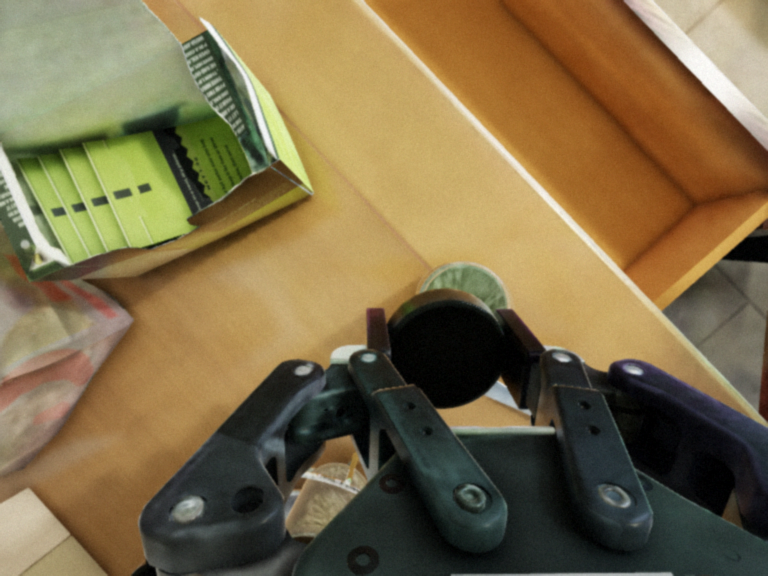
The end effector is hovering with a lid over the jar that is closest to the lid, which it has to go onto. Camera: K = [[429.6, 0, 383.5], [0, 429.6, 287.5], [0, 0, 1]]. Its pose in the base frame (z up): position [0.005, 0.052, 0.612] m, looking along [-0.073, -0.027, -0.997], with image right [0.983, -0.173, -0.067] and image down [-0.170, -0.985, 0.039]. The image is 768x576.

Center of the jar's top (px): [464, 308]
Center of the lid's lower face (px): [440, 342]
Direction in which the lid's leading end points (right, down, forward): [-0.04, -0.36, 0.93]
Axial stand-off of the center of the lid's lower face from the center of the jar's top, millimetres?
Can't tell exactly from nearly end-on: about 19 to 40 mm. A look from the side would help.
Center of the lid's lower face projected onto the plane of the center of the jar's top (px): [436, 331]
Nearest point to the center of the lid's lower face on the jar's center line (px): [473, 314]
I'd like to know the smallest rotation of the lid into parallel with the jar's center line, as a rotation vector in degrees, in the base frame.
[-20, -2, 0]
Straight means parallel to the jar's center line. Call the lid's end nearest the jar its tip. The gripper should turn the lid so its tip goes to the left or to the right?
So the tip goes to the right.
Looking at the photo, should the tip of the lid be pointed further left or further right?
It should be pointed further right.
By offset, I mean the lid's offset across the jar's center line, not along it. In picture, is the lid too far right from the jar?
No
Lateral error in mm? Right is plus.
-12 mm
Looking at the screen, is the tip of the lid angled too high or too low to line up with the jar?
Too high
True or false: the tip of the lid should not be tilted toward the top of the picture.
True
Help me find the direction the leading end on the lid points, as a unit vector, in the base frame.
[-0.04, 0.34, -0.94]
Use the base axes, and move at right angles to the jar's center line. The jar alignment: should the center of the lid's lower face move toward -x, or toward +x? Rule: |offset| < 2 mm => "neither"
+x
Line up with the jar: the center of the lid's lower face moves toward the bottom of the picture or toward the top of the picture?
Up
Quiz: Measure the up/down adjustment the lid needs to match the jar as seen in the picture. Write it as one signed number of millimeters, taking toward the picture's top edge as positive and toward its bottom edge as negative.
+11 mm
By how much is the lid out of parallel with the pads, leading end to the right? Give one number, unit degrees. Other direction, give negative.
0
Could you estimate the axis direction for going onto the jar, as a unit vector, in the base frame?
[0.00, 0.00, -1.00]
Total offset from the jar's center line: 16 mm
